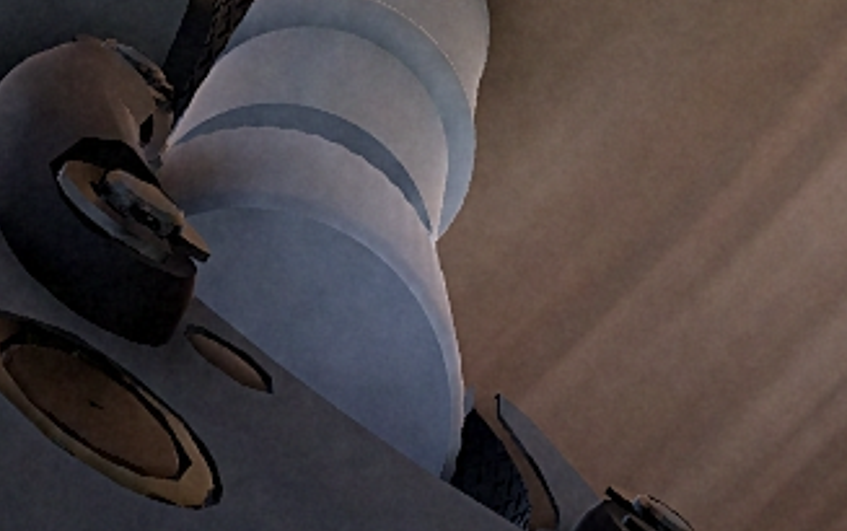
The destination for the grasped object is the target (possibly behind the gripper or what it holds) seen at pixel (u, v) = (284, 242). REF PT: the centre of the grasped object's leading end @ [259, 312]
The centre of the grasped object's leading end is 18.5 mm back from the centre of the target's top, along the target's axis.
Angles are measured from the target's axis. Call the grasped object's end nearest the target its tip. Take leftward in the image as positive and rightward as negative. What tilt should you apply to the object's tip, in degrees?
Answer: -4°
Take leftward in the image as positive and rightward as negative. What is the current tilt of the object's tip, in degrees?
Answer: 4°
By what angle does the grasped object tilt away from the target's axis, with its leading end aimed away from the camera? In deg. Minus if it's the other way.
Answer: 13
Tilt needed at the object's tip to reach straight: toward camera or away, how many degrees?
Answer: Toward, 13°
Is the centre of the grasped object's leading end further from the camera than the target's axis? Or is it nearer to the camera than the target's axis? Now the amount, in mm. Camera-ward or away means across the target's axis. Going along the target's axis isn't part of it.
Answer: 2.2 mm nearer
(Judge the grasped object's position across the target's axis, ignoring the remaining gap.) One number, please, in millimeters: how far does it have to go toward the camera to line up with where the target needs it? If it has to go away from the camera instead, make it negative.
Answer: -2.2 mm
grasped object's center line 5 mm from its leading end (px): [257, 330]
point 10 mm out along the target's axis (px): [269, 288]
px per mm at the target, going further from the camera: 8.4
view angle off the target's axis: 29 degrees
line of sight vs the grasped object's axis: 19 degrees
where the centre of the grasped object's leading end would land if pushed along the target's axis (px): [288, 224]
